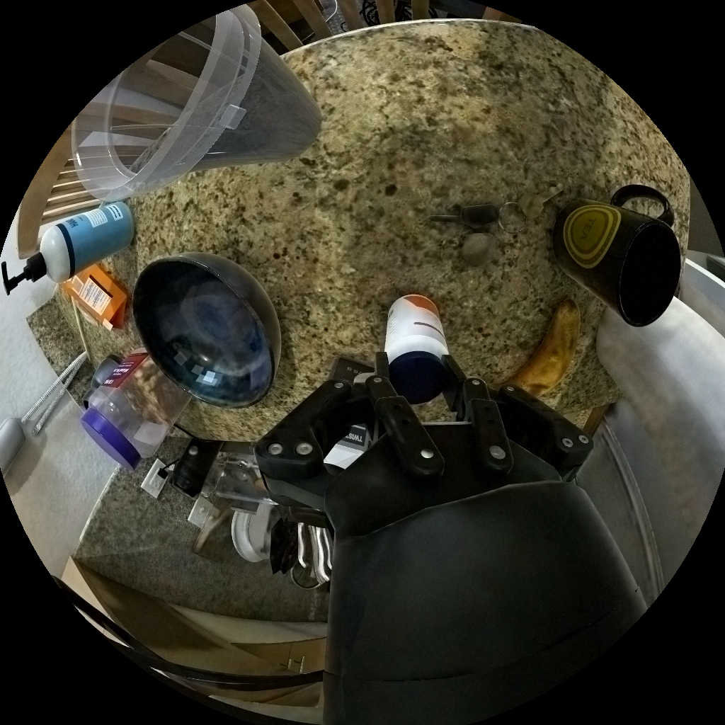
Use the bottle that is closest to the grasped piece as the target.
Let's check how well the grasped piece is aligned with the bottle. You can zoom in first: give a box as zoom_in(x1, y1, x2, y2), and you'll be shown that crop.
zoom_in(330, 300, 460, 430)
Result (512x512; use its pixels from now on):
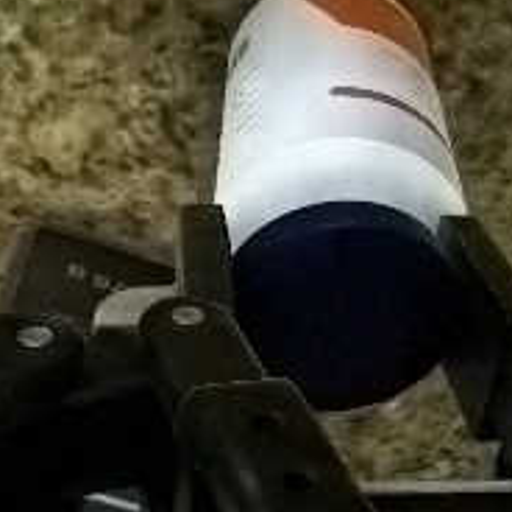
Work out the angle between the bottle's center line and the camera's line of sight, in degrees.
43°
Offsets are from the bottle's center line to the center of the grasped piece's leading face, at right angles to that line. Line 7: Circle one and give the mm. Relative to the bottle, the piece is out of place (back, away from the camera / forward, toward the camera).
Forward, toward the camera, 13.1 mm
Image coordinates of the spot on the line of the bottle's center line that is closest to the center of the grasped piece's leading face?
(347, 359)
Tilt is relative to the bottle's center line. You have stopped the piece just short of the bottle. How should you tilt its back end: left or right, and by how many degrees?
Left, 5°
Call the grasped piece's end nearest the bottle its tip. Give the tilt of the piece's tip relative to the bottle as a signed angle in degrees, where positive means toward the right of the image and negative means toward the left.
-5°
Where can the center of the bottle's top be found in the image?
(346, 344)
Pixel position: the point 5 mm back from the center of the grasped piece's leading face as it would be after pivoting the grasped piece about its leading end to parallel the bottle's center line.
(337, 321)
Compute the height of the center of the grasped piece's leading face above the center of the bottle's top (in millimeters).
3.6 mm
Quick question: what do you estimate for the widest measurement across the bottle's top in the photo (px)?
193 px
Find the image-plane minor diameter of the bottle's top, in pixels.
142 px
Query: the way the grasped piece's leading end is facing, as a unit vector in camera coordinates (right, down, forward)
[0.03, -0.59, 0.80]
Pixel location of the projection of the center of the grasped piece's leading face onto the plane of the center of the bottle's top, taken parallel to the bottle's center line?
(335, 285)
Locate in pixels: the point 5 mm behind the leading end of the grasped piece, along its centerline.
(340, 321)
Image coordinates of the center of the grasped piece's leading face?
(336, 300)
